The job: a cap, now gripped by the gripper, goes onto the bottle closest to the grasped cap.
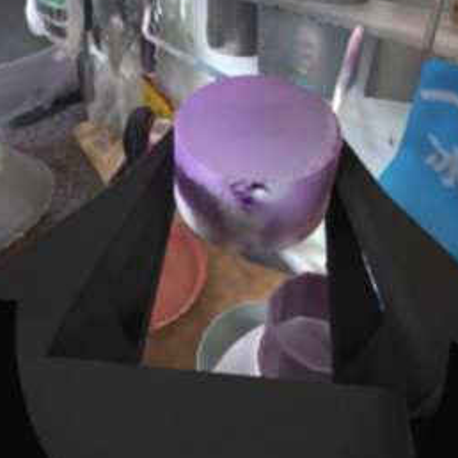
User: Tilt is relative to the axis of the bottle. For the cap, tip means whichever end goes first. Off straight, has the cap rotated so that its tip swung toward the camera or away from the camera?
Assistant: Away from the camera

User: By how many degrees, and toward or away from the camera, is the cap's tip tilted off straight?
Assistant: 15.0 degrees, away from the camera.

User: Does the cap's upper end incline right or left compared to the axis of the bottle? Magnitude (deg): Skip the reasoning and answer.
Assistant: right, 2.4°

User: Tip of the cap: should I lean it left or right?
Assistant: Right.

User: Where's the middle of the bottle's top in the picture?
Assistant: (324, 316)

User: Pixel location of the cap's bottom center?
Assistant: (252, 185)

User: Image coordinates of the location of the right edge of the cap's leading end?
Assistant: (328, 202)

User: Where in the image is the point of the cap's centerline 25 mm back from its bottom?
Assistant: (258, 127)

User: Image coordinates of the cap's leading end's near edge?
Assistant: (231, 251)

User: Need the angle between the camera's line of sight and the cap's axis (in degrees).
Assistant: 40.6°

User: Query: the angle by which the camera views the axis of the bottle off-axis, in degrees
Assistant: 41.4°

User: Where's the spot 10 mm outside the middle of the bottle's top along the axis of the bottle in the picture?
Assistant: (328, 296)

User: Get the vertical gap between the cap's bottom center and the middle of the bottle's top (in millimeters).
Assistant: 50.9 mm

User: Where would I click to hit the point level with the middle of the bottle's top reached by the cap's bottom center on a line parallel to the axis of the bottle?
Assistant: (240, 299)

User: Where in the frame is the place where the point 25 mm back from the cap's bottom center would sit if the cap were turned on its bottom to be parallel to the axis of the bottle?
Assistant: (259, 114)
